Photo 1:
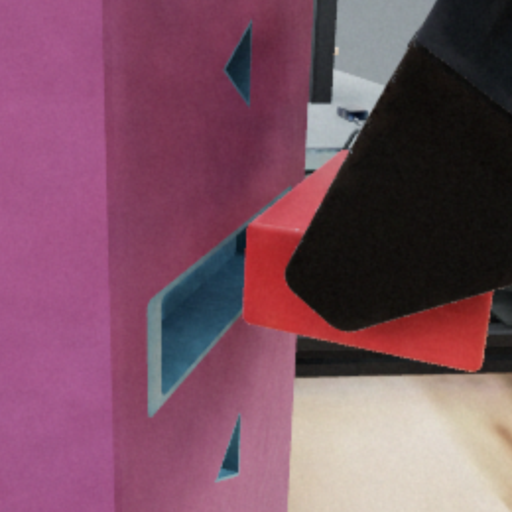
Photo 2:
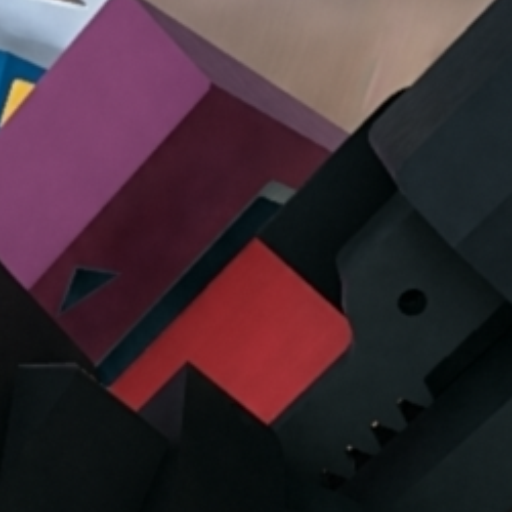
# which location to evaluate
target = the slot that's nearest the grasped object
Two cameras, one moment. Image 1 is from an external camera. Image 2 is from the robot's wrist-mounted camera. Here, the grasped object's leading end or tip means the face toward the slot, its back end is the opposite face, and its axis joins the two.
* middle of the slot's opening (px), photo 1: [236, 275]
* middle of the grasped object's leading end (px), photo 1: [299, 218]
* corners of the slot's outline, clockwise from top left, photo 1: [161, 297], [286, 193], [283, 261], [161, 398]
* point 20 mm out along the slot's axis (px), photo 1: [350, 294]
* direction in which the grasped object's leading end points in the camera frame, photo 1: [-0.90, -0.12, 0.41]
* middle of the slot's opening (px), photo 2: [181, 298]
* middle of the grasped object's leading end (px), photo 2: [196, 314]
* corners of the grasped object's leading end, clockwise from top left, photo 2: [282, 206], [309, 217], [121, 408], [83, 412]
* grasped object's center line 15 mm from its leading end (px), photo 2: [240, 368]
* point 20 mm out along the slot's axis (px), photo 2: [234, 365]
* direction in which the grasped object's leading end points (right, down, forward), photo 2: [-0.61, -0.70, 0.37]
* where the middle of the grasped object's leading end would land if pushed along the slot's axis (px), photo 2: [170, 280]
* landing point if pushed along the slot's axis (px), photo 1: [246, 211]
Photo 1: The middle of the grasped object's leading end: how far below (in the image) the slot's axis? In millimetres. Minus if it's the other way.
-11.5
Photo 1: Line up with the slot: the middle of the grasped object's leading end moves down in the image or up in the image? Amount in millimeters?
11.5 mm down
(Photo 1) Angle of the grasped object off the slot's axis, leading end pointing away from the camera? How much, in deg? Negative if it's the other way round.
-0.5
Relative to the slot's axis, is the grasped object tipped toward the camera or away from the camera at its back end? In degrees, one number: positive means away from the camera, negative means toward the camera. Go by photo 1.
0.5
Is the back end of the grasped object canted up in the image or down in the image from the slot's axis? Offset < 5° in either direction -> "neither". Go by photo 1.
neither
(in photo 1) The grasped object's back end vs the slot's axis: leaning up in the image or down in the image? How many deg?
0.7° down
